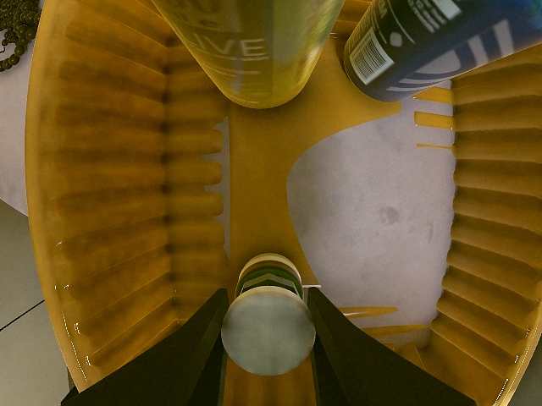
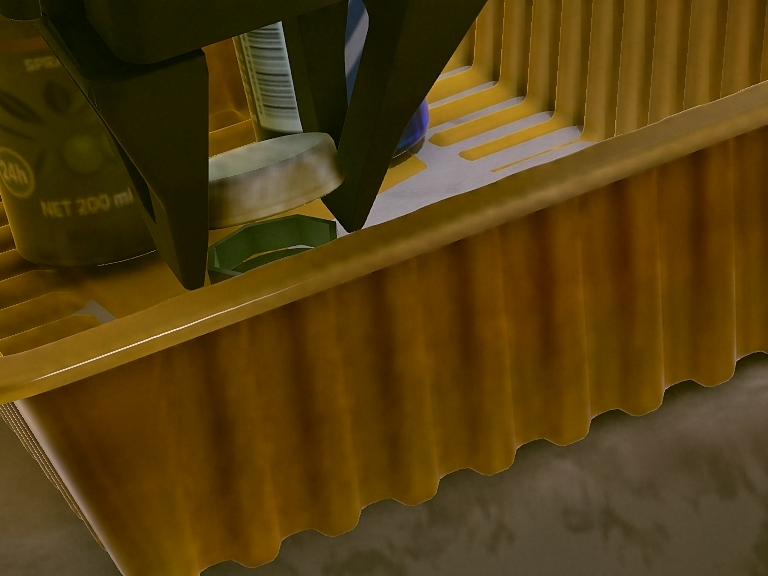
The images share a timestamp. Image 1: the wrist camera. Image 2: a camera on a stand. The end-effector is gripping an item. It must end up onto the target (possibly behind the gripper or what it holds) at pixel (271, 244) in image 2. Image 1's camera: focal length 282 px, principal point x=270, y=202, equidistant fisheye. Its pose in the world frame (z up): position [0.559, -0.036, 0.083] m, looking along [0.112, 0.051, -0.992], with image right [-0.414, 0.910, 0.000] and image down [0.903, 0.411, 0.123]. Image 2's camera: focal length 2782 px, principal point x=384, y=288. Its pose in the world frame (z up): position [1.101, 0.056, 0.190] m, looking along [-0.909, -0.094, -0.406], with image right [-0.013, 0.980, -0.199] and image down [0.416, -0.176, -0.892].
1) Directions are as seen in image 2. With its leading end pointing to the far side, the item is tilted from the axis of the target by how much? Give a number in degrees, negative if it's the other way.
-11
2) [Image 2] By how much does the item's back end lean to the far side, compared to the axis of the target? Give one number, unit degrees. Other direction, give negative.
11
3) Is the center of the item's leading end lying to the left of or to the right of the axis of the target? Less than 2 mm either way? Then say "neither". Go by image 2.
neither
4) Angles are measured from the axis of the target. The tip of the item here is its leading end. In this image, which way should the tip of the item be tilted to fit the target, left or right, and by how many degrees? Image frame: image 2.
Left, 3 degrees
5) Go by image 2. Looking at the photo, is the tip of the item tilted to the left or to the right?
To the right.
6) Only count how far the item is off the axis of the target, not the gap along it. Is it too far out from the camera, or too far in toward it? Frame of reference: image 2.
Too far in toward the camera, 2.2 mm.
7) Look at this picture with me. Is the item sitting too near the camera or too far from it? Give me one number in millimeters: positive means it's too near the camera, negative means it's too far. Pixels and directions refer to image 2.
+2.2 mm
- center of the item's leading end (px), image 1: x=268, y=328
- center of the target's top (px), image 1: x=269, y=310
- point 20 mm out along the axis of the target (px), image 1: x=269, y=338
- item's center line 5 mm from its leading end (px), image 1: x=268, y=332
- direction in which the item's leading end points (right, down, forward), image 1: [0.00, 0.08, 1.00]
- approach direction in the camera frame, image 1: [0.00, -0.12, 0.99]
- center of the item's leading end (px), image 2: x=264, y=202
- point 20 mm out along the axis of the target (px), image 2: x=249, y=149
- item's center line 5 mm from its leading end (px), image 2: x=256, y=178
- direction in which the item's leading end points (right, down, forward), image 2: [0.28, 0.94, 0.22]
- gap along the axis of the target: 9.7 mm
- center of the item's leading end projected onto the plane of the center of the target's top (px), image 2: x=275, y=248
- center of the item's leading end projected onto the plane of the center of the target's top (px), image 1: x=268, y=315
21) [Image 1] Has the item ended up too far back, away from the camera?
Yes
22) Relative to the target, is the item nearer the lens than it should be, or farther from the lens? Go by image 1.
Farther
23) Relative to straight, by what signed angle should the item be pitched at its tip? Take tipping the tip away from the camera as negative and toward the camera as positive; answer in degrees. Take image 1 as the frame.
+12°
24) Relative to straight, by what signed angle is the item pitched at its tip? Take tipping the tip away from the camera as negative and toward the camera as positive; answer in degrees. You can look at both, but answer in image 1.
-12°
